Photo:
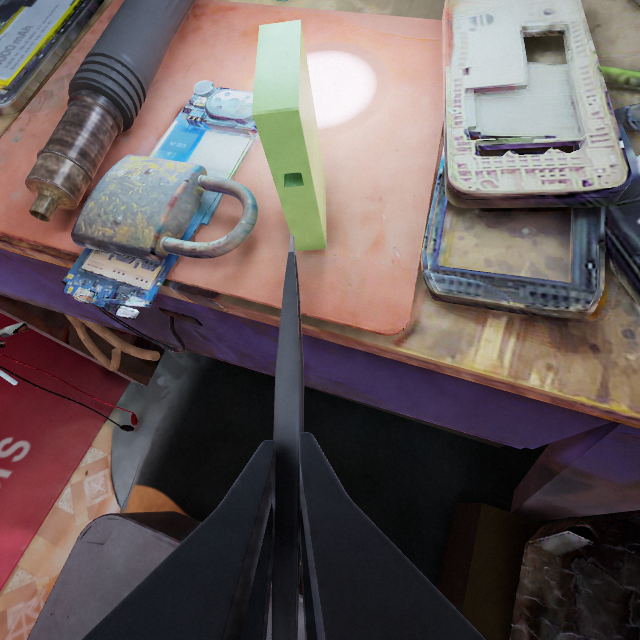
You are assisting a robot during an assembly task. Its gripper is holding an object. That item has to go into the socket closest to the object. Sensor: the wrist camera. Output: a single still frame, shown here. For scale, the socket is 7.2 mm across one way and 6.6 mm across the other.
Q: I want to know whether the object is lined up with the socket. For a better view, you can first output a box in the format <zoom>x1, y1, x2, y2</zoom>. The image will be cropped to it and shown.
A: <zoom>120, 100, 370, 350</zoom>
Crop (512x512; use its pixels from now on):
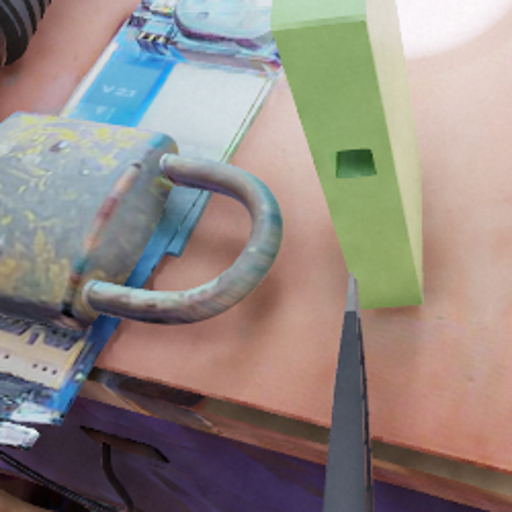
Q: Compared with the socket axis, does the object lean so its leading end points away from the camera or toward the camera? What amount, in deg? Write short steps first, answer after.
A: If it were straight, the object would be seen about 54° from end-on
It's seen about 59° from end-on
Its rear end leans 59 - 54 = 5° away from the camera, so its leading end points toward the camera
Final answer: toward, 5 degrees
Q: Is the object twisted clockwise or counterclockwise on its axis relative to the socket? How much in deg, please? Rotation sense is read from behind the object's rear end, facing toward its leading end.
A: counterclockwise, 6 degrees
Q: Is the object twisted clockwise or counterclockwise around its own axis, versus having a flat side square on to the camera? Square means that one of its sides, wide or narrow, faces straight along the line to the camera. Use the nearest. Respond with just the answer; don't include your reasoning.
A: counterclockwise
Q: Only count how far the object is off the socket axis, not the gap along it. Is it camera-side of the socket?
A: Yes.
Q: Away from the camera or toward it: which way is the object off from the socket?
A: toward
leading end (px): [353, 275]
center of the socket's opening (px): [353, 163]
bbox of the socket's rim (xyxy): [328, 147, 377, 179]
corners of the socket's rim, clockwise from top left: [328, 151], [371, 147], [377, 175], [336, 179]
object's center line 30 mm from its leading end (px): [349, 458]
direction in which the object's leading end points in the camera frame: [0.00, -0.95, 0.33]
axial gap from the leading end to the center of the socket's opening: 24.5 mm
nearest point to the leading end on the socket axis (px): [349, 284]
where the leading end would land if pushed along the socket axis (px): [357, 154]
